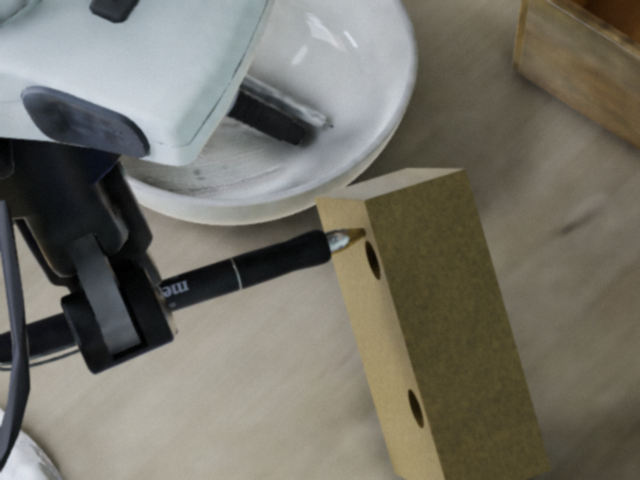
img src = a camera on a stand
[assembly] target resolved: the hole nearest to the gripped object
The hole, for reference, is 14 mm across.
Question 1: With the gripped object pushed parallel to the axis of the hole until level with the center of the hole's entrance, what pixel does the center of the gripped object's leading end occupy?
[365, 231]
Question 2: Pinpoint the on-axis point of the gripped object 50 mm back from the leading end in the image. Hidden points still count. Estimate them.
[225, 277]
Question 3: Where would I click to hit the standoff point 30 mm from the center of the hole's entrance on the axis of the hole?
[289, 286]
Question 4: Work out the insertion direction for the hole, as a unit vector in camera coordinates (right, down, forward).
[0.93, -0.29, 0.20]
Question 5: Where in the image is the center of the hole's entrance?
[372, 260]
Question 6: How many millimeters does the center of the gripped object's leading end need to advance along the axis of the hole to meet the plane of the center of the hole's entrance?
0.2 mm
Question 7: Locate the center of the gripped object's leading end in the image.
[364, 231]
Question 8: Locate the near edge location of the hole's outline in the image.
[377, 259]
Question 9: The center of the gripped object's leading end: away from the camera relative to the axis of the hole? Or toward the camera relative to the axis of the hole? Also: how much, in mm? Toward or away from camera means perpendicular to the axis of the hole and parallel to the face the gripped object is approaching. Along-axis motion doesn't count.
toward, 2.3 mm
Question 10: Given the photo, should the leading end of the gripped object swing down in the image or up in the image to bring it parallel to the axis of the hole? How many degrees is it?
down, 1°
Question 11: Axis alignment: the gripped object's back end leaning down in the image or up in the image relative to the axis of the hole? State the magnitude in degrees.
down, 1°
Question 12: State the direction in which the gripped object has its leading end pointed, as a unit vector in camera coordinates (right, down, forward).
[0.93, -0.30, 0.19]
